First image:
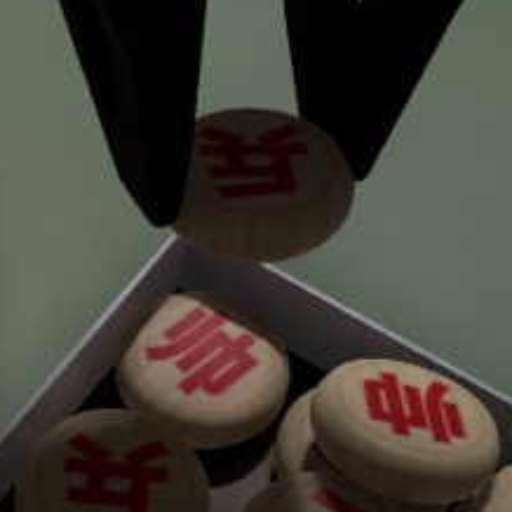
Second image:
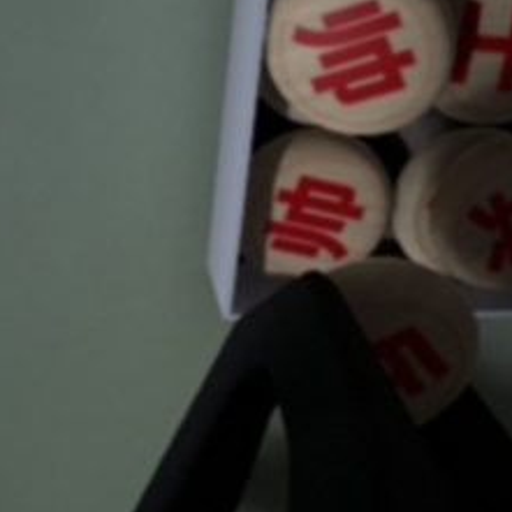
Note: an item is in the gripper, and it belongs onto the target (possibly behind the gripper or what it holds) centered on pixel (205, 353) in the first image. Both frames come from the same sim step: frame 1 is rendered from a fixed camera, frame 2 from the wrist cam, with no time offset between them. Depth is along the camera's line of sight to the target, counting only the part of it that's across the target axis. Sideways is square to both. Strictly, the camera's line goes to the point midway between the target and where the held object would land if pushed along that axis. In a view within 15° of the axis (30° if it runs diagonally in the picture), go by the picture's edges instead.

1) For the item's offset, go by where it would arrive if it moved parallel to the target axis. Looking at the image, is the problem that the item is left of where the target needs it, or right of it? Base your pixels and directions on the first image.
It's right of it.

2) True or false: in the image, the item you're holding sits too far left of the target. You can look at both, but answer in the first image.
False

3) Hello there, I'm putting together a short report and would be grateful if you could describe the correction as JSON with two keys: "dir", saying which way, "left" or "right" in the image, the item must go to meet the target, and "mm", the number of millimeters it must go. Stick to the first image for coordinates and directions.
{"dir": "left", "mm": 2}

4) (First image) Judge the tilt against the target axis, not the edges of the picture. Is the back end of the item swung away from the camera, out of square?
Yes

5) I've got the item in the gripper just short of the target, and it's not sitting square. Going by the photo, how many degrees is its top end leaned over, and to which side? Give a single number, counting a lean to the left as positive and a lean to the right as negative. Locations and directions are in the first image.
5°

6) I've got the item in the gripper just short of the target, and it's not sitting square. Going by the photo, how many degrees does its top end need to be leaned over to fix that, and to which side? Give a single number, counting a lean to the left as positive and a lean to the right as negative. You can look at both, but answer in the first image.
-5°

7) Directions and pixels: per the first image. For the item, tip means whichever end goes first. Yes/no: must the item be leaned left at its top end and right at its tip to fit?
no
